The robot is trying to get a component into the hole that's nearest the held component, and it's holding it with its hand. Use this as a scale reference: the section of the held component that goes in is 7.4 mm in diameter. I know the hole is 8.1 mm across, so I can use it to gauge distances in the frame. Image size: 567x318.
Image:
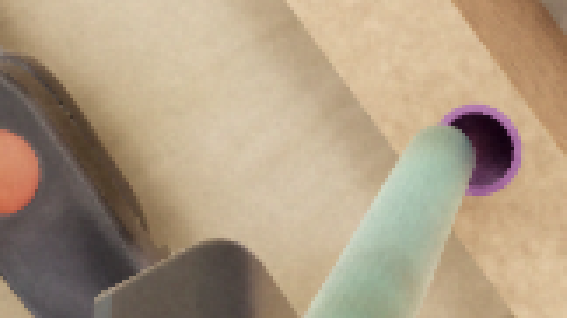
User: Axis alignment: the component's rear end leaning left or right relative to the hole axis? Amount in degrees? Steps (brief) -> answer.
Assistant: Leading end at x=441, y=156
50 mm back along its center line: x=398, y=242
If it were straight, that would be at x=313, y=241
The difference has a component of 83.3 px right
At about 11.34 px/mm, that's 83.3 / 11.34 = 7.3 mm
Its rear end leans asin(7.3 / 50) = 8° that way, so its leading end points left
Final answer: right, 8 degrees

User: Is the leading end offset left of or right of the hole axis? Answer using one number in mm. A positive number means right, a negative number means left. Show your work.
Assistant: Leading end at x=441, y=156, hole at x=476, y=150
Gap along the axis ≈ 1.0 mm
Pushed straight in, it lands at x=443, y=155
Its miss has a component of 33.1 px left
Scale that way ≈ 9.18 px/mm
Offset = 33.1 / 9.18 = 3.6 mm
Final answer: -3.6

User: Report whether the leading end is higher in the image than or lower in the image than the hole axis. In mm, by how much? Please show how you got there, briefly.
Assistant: Leading end at x=441, y=156, hole at x=476, y=150
Gap along the axis ≈ 1.0 mm
Pushed straight in, it lands at x=443, y=155
Its miss has a component of 6.4 px down in the image
Scale that way ≈ 9.26 px/mm
Offset = 6.4 / 9.26 = 0.7 mm
Final answer: lower, 0.7 mm
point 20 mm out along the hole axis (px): x=435, y=179
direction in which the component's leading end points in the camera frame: [0.11, -0.15, 0.98]
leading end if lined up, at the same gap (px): x=475, y=151
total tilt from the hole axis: 8 degrees
